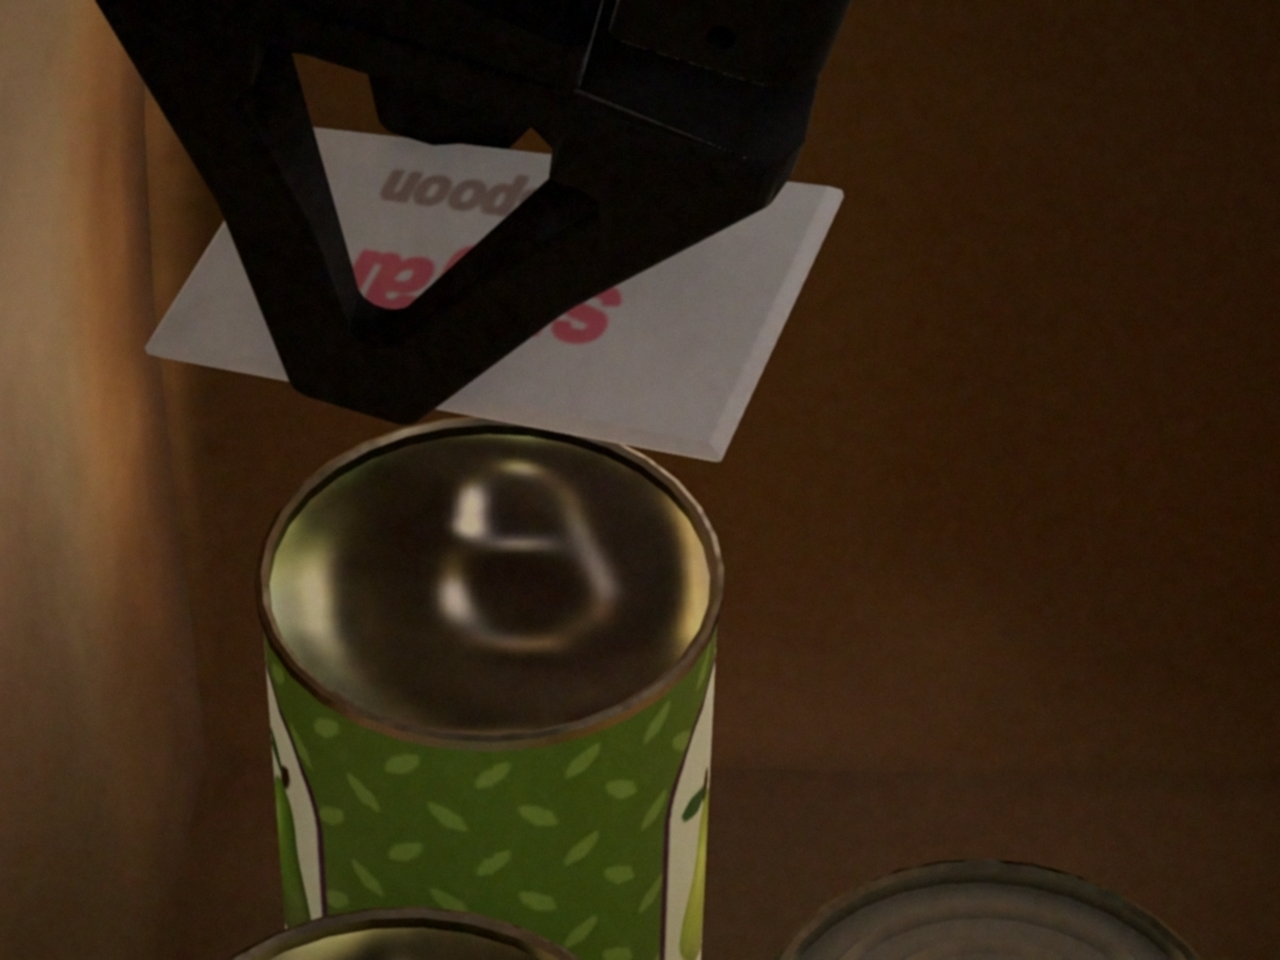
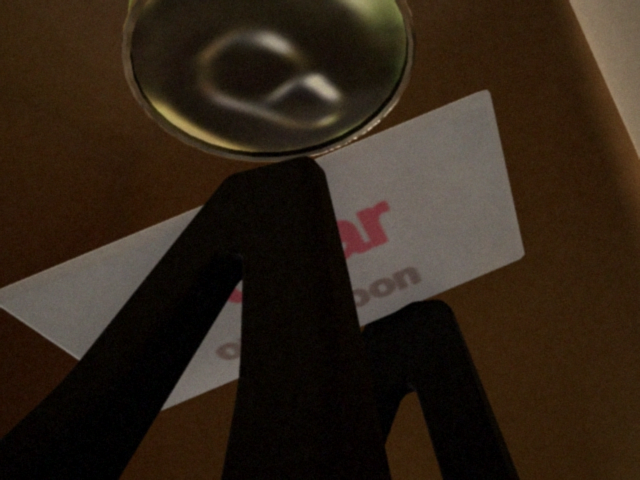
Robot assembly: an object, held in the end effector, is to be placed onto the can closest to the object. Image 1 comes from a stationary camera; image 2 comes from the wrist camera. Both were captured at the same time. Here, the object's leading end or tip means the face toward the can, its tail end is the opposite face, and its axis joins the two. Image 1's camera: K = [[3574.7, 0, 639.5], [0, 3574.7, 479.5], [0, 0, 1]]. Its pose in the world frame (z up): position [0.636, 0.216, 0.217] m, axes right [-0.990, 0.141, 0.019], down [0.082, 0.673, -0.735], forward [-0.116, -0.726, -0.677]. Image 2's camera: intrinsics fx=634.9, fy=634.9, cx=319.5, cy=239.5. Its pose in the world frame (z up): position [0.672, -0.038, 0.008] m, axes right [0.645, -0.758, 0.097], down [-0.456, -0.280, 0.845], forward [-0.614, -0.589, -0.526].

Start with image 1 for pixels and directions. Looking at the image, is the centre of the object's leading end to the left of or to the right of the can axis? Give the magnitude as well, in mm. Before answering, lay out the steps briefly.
Leading end at (490,291), can at (489,569)
Gap along the axis ≈ 43.8 mm
Pushed straight on, it lands at (494,568)
Its miss has a component of 4.2 px to the right
Scale that way ≈ 8.22 px/mm
Offset = 4.2 / 8.22 = 0.5 mm
Answer: Right, 0.5 mm
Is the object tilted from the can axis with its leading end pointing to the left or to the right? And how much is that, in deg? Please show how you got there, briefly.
Leading end at (490,291)
10 mm back along its center line: (467,227)
If it were straight, that would be at (489,222)
The difference has a component of 22.6 px to the left
At about 8.97 px/mm, that's 22.6 / 8.97 = 2.5 mm
Its tail end leans asin(2.5 / 10) = 14° that way, so its leading end points to the right
Answer: Right, 14°
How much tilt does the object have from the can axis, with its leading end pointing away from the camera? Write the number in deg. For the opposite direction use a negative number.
2
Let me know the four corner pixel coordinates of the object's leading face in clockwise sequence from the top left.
(289,138), (860,205), (722,464), (130,373)
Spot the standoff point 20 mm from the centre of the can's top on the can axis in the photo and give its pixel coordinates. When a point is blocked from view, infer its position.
(488,447)
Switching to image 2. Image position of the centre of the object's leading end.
(286,265)
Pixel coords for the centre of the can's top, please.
(272,71)
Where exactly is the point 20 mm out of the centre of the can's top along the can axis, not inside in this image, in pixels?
(279,149)
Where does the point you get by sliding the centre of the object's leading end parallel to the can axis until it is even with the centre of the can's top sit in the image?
(271,72)
